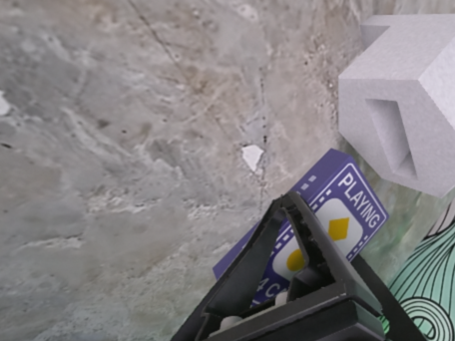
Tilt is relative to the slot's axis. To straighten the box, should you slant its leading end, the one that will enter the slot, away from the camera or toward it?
away

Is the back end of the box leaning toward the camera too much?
No

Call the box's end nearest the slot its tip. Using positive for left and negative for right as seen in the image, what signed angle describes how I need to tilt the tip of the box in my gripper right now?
3.1°

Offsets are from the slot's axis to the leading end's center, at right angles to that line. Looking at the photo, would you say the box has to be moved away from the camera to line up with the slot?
No

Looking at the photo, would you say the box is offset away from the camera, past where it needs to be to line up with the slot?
Yes

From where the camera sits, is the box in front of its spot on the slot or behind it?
behind
